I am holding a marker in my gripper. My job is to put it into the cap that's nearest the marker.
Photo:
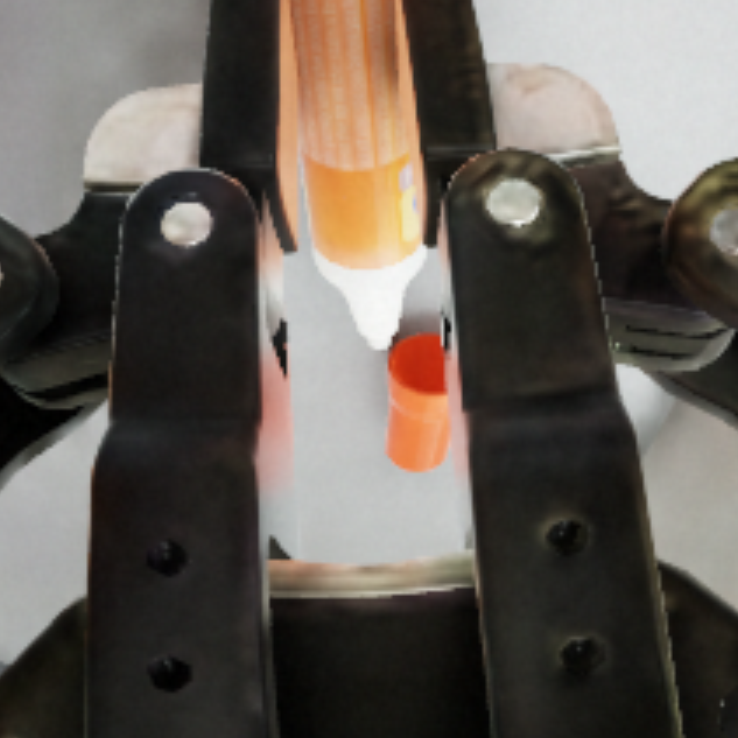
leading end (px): [379, 343]
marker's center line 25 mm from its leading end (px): [369, 244]
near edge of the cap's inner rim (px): [428, 392]
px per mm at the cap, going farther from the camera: 4.4
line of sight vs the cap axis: 39.3°
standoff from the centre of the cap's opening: 10 mm
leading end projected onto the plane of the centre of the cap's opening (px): [375, 380]
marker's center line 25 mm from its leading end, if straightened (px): [392, 235]
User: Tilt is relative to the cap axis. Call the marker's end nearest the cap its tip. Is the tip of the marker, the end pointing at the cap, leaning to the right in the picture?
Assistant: Yes
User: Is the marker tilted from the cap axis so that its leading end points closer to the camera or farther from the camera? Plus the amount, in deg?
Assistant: 5.1° farther
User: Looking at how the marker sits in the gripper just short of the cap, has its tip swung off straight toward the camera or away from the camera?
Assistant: Its tip has swung 5.1° away from the camera.
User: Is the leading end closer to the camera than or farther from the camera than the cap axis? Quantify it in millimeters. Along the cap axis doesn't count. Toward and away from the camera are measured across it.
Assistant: 5 mm closer
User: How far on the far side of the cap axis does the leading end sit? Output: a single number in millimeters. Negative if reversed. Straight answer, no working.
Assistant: -5
